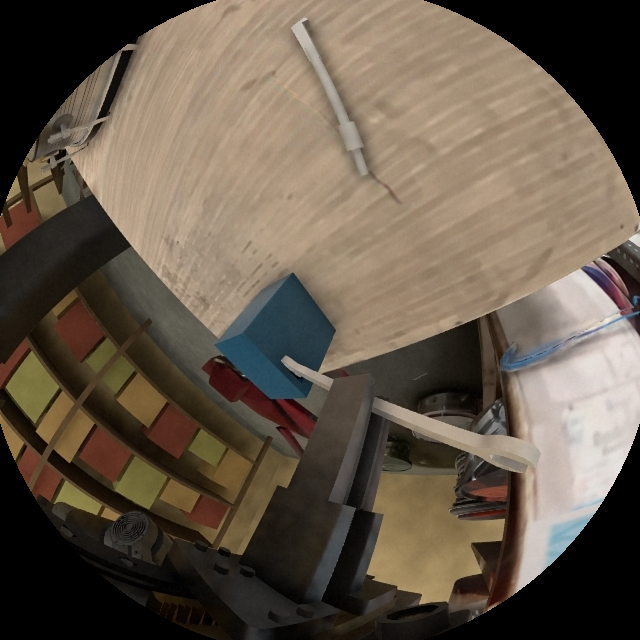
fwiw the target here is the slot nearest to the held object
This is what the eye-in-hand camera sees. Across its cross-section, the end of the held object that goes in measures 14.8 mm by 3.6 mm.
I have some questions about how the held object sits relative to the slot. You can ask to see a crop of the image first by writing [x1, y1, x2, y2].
[230, 290, 380, 440]
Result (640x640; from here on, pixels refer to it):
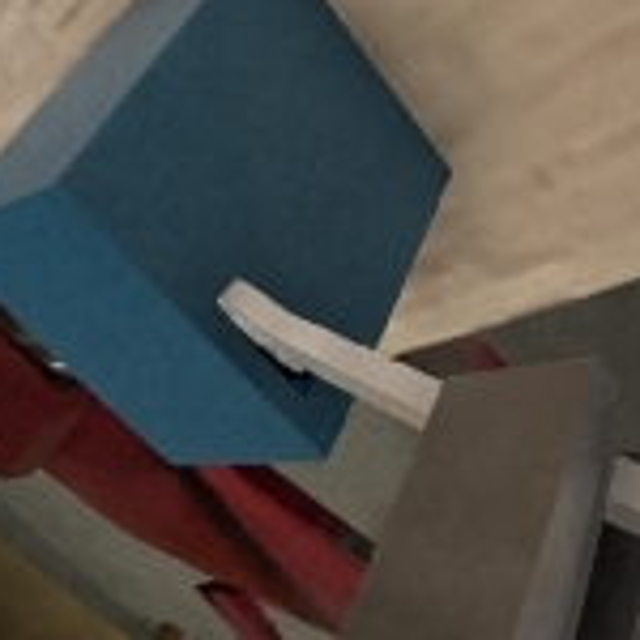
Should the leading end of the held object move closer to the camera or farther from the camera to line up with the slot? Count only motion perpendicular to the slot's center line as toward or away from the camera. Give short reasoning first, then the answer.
Leading end at (244, 314), slot at (280, 355)
Gap along the axis ≈ 3.8 mm
Pushed straight in, it lands at (226, 317)
Its miss has a component of 46.2 px closer to the camera
Scale that way ≈ 4.96 px/mm
Offset = 46.2 / 4.96 = 9.3 mm
Answer: Farther
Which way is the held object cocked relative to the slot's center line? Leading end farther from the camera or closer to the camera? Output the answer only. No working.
Farther
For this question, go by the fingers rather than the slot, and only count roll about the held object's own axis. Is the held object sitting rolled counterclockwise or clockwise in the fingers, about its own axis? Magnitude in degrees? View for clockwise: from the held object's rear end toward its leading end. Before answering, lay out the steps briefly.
Across its leading end, its midline runs from (236, 324) to (253, 305)
Square in the fingers, that would run from (236, 324) to (252, 304)
So it's rolled about 1° clockwise
Answer: 1° clockwise
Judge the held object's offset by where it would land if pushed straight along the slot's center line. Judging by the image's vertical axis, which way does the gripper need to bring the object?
Down
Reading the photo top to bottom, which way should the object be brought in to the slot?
Toward the bottom
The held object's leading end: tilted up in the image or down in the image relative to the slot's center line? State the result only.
Up
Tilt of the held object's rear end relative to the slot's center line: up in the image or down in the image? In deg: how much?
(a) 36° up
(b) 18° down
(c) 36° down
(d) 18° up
b
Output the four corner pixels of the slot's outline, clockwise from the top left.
(254, 311), (316, 376), (305, 398), (241, 333)
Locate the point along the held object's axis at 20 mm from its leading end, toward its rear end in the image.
(314, 349)
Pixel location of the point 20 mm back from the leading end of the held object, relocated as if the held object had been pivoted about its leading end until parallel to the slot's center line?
(351, 294)
